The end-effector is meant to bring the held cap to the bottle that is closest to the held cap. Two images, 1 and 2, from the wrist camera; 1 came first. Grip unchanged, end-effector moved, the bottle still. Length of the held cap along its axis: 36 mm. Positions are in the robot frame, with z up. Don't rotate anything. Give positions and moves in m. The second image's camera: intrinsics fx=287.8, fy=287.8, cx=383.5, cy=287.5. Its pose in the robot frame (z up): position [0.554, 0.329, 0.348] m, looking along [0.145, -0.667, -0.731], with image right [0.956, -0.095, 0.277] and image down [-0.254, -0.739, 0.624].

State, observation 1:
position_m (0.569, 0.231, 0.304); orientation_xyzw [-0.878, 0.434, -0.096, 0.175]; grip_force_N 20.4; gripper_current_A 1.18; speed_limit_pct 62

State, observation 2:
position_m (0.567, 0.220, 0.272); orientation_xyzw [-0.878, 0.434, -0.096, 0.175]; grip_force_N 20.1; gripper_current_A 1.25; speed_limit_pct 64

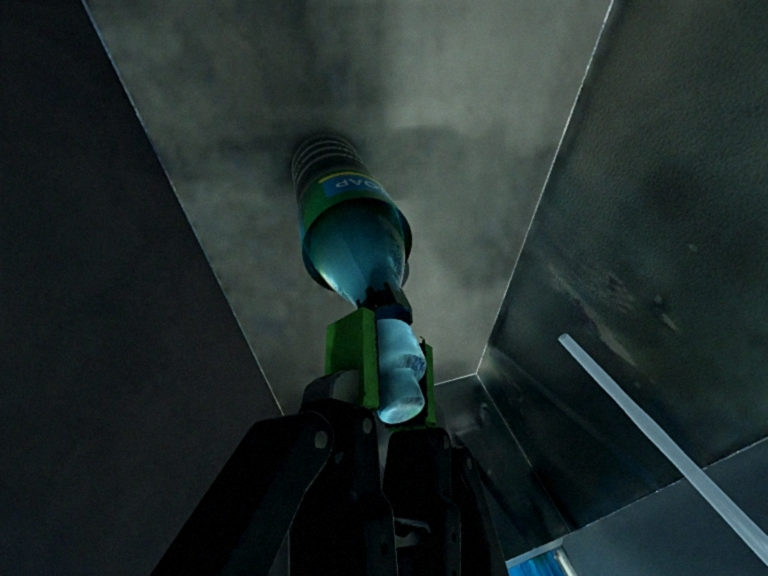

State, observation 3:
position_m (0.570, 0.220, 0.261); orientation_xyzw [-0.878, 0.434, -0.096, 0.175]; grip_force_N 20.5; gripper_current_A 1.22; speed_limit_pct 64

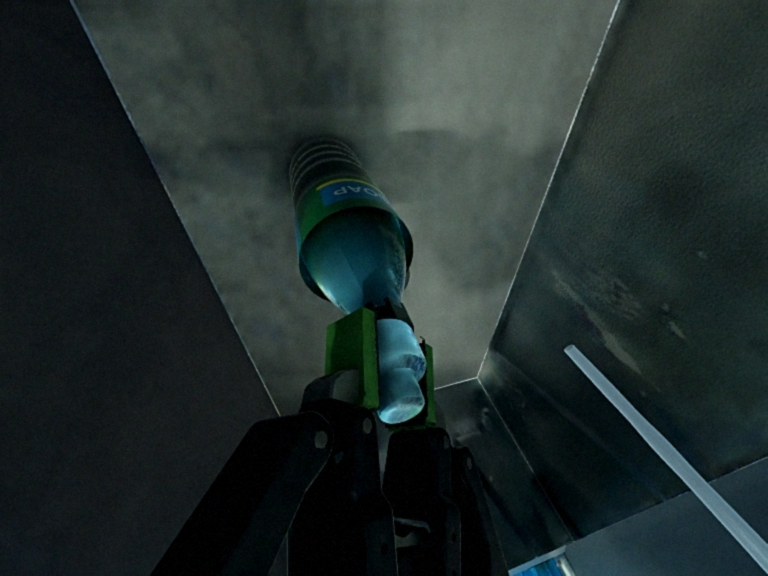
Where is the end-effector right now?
(0.570, 0.220, 0.261)

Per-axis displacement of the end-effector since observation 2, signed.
(0.003, 0.000, -0.011)

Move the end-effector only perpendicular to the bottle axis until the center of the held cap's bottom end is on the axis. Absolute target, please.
(0.576, 0.214, 0.261)
